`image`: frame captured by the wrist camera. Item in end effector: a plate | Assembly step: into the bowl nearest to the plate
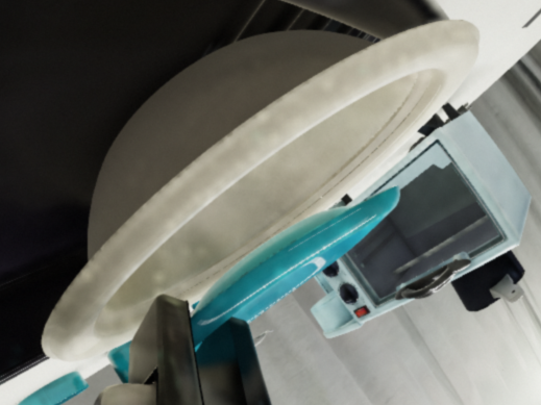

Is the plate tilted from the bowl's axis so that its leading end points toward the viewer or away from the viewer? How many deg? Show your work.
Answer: If it were straight, the plate would be seen about 87° from end-on
It's seen about 81° from end-on
Its rear end leans 87 - 81 = 6° toward the viewer, so its leading end points away from the viewer
So: 6° away
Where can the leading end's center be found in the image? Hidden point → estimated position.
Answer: (264, 261)
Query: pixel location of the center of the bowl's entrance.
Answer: (284, 220)
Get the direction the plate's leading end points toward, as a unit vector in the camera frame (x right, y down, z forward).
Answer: [-0.57, -0.78, 0.26]
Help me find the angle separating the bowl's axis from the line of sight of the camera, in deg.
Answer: 84
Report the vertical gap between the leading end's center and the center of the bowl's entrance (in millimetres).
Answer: 6.1
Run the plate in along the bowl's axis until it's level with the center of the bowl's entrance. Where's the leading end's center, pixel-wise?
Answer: (254, 247)
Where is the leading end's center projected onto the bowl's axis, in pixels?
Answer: (296, 236)
